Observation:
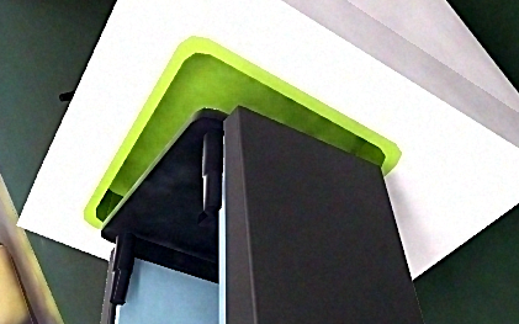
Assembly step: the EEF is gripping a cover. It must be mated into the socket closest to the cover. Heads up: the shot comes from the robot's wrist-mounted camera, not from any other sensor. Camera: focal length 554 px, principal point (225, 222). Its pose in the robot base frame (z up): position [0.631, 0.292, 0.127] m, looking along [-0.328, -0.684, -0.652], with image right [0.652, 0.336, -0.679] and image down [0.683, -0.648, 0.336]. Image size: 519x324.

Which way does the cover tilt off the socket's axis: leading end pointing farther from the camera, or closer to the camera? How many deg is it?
closer, 10.2 deg

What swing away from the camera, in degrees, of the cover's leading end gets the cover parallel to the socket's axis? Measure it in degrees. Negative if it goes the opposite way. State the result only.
10.2

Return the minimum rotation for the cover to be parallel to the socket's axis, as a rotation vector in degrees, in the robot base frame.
[-7, -4, 7]

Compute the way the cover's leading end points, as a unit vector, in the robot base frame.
[-0.73, 0.16, -0.66]

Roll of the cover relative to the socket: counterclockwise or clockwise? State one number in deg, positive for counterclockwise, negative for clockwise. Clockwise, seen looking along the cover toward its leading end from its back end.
-2.2

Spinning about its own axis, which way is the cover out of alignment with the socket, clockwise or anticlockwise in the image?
It's out clockwise.
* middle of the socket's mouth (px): (231, 189)
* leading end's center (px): (231, 207)
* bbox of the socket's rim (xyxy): [90, 44, 393, 285]
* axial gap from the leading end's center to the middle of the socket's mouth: 6 mm
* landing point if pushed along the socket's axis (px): (232, 188)
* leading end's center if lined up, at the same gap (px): (230, 208)
